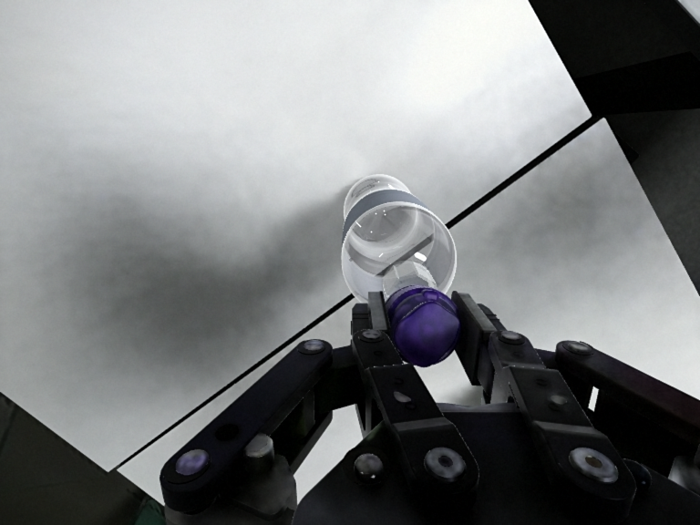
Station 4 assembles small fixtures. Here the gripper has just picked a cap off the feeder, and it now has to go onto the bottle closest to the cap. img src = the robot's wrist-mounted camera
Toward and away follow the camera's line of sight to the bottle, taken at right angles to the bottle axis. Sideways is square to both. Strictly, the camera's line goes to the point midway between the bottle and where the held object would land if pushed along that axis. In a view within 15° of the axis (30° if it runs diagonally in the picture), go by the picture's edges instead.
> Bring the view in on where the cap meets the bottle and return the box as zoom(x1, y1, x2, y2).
zoom(330, 230, 520, 420)
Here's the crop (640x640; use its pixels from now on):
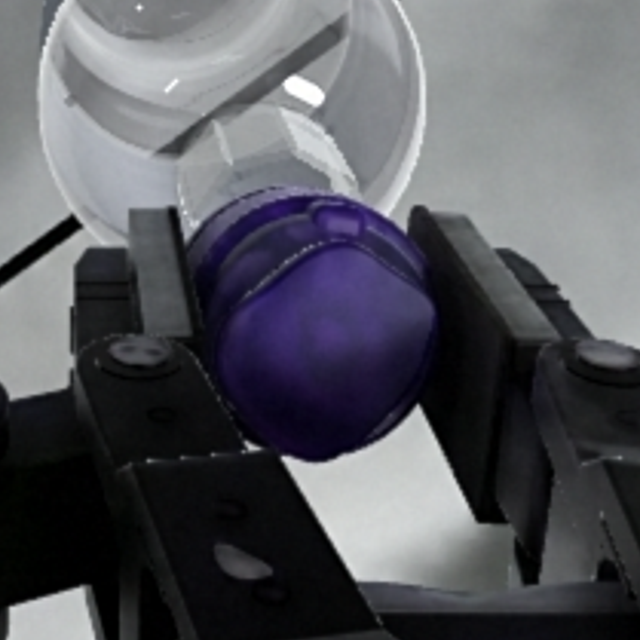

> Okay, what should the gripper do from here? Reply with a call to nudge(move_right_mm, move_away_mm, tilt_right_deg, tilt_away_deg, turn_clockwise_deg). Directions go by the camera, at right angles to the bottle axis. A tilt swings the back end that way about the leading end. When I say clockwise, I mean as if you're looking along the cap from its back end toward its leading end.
nudge(2.0, -0.2, -6, 18, 0)
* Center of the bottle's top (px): (277, 232)
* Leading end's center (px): (289, 308)
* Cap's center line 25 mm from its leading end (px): (327, 343)
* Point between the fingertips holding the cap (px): (288, 278)
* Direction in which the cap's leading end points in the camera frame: [0.01, 0.00, 1.00]
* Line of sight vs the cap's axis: 13 deg

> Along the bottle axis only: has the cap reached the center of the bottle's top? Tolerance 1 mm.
No
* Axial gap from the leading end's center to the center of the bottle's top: 21.5 mm
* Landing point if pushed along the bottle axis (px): (264, 238)
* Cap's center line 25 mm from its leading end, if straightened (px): (327, 414)
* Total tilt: 19 deg
